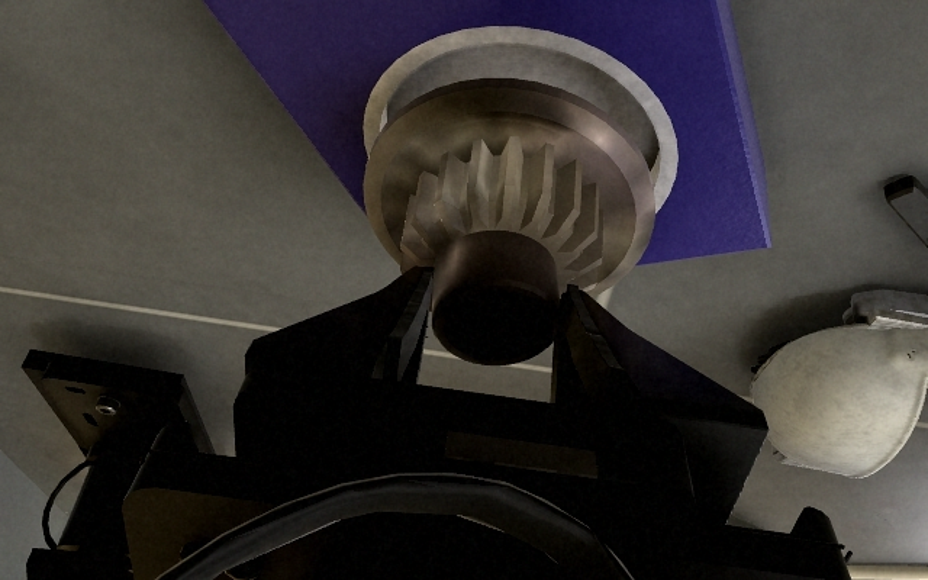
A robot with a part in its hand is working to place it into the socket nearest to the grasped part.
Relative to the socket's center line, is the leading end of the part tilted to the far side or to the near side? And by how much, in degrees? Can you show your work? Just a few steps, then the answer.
If it were straight, the part would be seen about 49° from end-on
It's seen about 42° from end-on
Its rear end leans 49 - 42 = 7° to the near side, so its leading end points to the far side
=> 7° to the far side
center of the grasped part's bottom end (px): [508, 199]
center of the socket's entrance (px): [517, 160]
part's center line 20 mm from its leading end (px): [502, 251]
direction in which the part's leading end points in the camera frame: [0.11, -0.75, 0.66]
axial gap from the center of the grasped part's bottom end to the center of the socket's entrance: 15.8 mm
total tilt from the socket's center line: 7°
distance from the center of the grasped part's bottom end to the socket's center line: 1.2 mm
